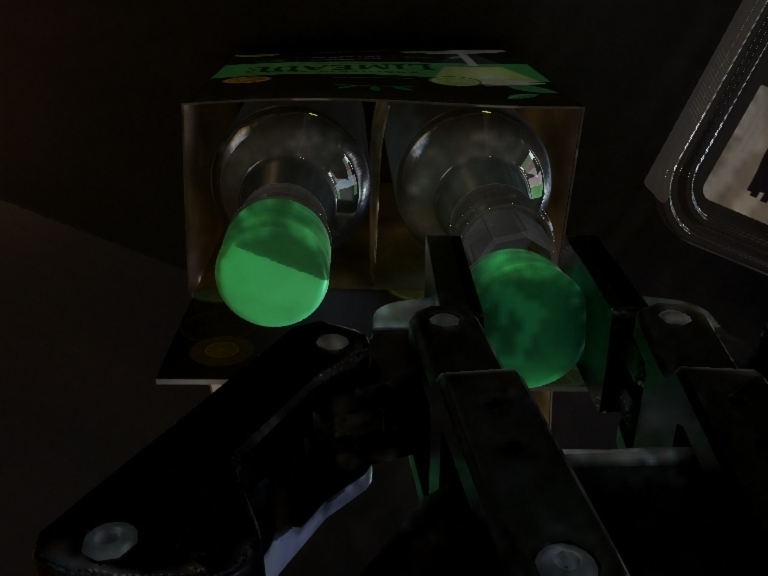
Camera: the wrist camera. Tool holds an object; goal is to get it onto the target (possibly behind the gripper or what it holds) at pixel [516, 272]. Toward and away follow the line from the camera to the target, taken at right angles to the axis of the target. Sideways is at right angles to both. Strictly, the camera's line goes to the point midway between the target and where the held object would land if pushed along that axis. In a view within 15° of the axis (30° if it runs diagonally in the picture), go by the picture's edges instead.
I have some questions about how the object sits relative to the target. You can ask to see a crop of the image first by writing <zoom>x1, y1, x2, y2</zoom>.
<zoom>390, 170, 620, 400</zoom>
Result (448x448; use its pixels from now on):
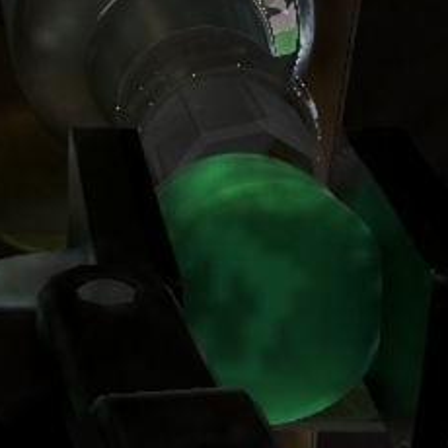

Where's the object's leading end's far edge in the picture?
(280, 358)

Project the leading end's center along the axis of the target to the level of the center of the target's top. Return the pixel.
(218, 226)

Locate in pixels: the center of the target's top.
(246, 200)

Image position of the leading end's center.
(234, 263)

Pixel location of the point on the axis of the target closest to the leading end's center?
(264, 235)

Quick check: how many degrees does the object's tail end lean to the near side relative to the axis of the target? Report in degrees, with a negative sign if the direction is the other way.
10

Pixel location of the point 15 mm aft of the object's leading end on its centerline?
(263, 300)

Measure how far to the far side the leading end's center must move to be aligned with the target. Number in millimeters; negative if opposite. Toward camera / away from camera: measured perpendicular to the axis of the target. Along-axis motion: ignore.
-1.6

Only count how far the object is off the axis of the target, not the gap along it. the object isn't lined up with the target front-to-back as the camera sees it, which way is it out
back, away from the camera

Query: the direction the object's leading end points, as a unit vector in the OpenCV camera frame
[-0.04, -0.23, 0.97]

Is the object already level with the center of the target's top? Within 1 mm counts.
no

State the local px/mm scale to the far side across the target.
7.7
